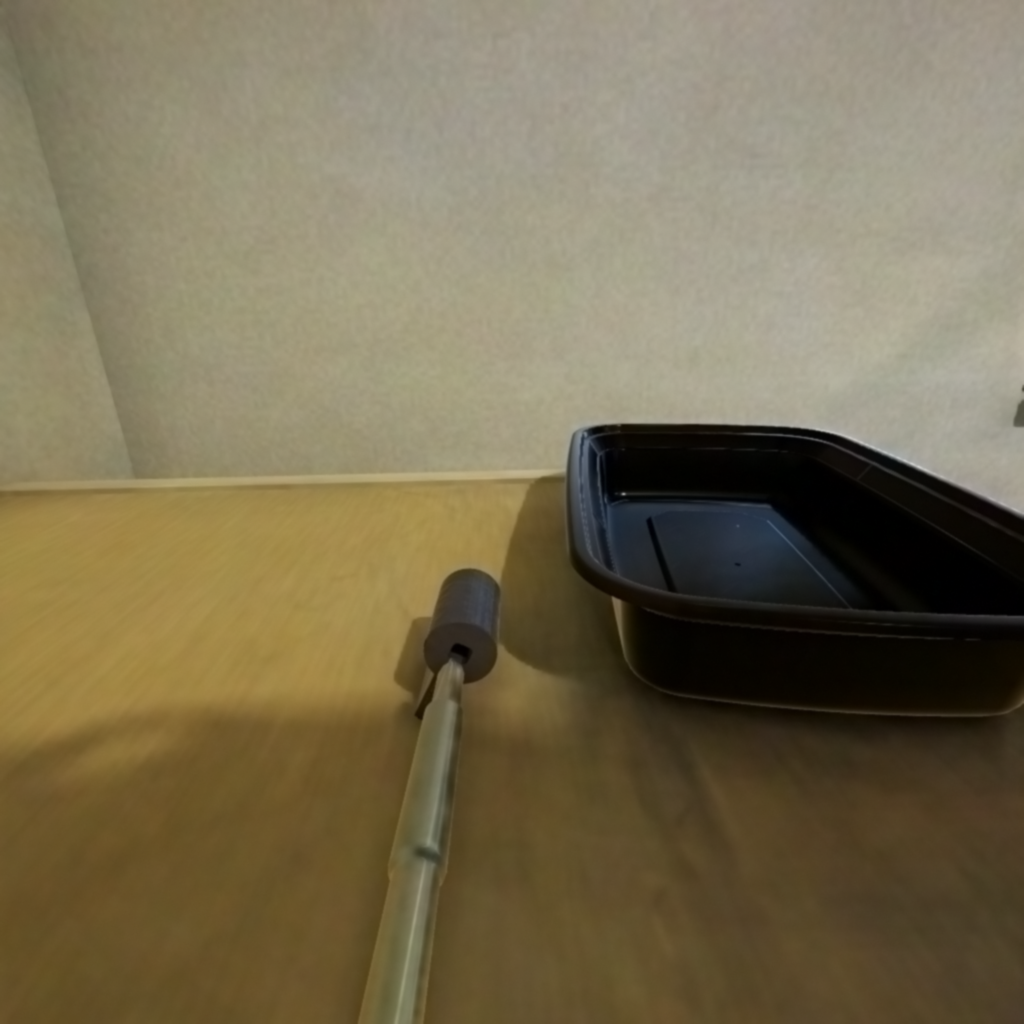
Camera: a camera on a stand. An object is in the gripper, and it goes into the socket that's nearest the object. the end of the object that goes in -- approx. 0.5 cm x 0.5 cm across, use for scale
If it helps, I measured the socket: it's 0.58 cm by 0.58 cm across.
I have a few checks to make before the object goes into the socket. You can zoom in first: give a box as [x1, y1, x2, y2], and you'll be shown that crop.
[310, 540, 540, 770]
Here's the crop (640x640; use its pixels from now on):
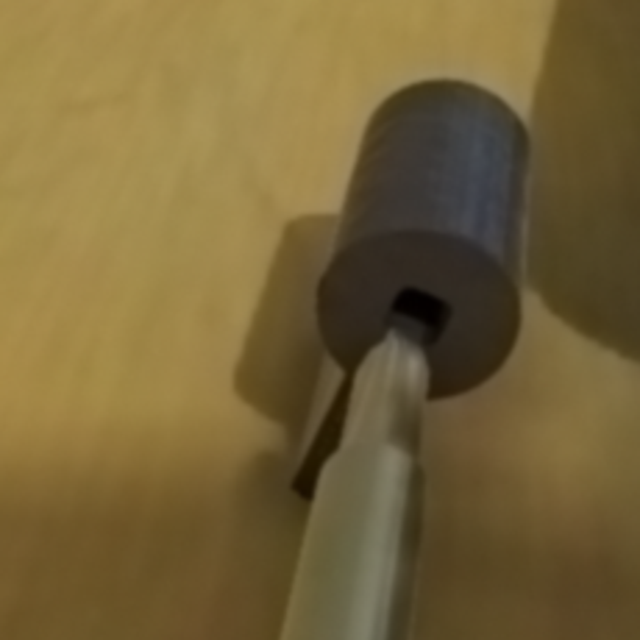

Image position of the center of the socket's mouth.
[418, 317]

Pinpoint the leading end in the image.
[398, 337]

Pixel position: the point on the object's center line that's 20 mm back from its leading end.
[375, 472]

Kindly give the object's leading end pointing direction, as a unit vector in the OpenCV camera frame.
[-0.02, -0.21, 0.98]

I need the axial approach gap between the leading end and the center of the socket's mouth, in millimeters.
15.0

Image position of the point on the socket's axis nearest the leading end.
[400, 419]

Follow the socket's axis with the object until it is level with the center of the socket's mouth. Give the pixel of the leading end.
[416, 241]

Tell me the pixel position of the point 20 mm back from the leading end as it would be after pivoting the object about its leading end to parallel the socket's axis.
[366, 507]

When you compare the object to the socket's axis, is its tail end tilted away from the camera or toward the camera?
Toward

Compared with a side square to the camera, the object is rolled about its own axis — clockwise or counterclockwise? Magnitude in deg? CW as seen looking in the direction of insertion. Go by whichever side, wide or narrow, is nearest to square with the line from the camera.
32.8° clockwise

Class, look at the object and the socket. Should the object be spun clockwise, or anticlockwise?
anticlockwise

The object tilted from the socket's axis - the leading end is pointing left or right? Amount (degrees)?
0.5° left

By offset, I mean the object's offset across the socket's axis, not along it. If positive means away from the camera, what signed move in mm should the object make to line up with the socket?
+8.5 mm

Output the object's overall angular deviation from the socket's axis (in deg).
8.6
